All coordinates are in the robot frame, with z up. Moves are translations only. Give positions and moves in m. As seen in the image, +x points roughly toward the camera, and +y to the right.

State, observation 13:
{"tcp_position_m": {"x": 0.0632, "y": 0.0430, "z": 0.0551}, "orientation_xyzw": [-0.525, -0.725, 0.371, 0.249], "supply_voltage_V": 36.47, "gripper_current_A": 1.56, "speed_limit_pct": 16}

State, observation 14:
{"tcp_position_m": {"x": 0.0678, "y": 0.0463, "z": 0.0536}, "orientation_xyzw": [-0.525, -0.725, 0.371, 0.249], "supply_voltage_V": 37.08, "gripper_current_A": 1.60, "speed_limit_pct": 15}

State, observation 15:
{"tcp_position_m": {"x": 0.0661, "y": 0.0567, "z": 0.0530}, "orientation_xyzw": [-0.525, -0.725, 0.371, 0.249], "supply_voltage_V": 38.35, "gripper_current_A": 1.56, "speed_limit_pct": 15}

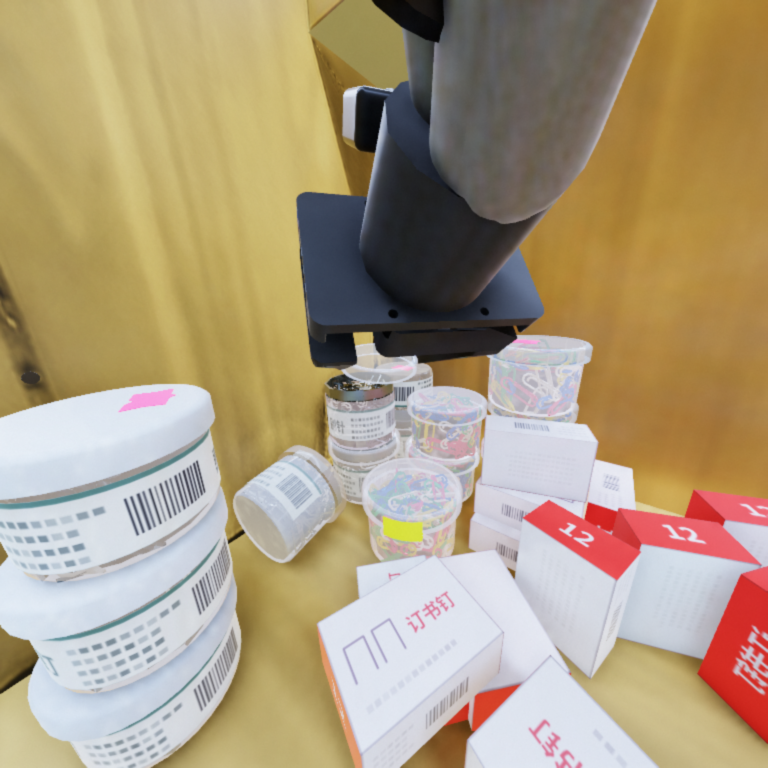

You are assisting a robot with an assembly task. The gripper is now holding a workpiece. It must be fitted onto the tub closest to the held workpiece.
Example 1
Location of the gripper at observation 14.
{"x": 0.0678, "y": 0.0463, "z": 0.0536}
